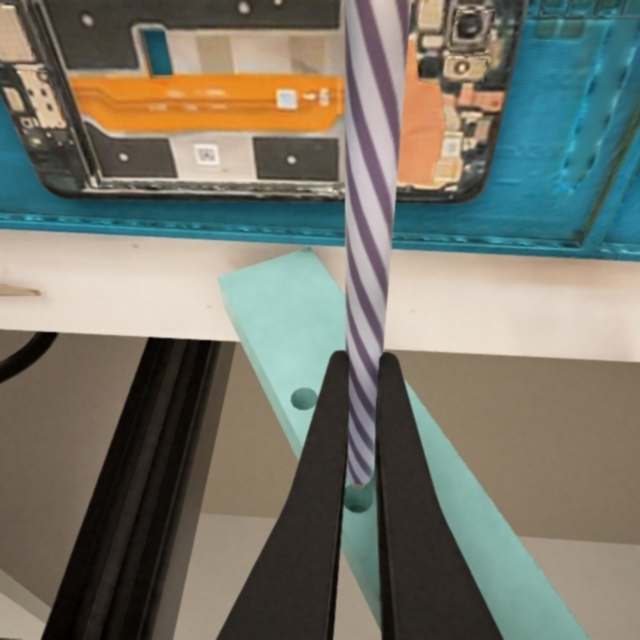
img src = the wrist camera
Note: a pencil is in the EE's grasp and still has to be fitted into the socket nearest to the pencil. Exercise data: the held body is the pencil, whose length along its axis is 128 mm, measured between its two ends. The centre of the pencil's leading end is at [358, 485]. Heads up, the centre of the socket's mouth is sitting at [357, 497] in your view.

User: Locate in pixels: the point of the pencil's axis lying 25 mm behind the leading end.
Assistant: [359, 441]

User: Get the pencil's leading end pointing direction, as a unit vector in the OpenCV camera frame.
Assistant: [0.04, 0.66, 0.75]

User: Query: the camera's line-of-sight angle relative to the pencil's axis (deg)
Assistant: 25

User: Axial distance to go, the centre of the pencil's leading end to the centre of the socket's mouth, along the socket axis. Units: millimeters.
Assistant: 4.0 mm

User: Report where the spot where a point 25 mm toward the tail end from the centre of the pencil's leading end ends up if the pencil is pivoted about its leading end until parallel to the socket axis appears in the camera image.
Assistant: [360, 440]

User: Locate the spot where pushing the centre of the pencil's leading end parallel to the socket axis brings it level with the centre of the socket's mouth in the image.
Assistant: [357, 491]

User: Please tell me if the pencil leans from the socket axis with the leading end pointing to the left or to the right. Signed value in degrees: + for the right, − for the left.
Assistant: 0

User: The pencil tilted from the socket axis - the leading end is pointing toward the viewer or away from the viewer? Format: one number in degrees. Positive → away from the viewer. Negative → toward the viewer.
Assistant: 1

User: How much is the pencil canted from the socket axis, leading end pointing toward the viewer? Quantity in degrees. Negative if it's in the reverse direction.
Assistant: -1

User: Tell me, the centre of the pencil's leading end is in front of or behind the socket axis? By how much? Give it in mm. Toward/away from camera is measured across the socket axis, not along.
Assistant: 1.9 mm behind
